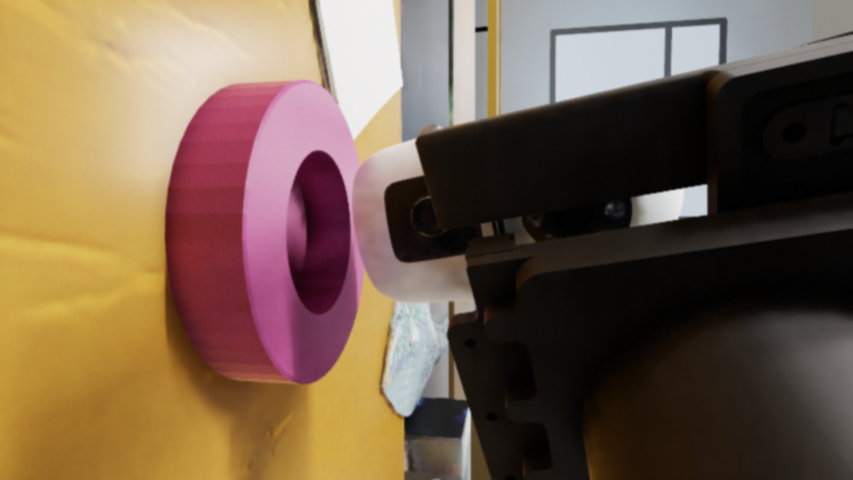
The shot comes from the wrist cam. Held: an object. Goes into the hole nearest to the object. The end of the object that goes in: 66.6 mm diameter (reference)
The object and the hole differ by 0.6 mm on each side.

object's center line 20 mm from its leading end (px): (420, 222)
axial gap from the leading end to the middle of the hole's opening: 20.5 mm
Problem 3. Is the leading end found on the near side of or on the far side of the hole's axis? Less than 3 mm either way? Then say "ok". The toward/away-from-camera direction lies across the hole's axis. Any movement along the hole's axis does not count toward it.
far side
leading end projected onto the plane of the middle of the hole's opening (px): (328, 230)
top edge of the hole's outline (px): (323, 150)
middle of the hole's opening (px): (323, 232)
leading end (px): (374, 230)
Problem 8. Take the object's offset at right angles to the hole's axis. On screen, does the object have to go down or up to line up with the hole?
Down
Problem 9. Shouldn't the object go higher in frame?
No
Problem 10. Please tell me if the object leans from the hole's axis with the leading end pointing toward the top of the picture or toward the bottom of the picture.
down
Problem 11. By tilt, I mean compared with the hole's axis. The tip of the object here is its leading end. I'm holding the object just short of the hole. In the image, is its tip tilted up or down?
Down
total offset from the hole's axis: 5.6 mm
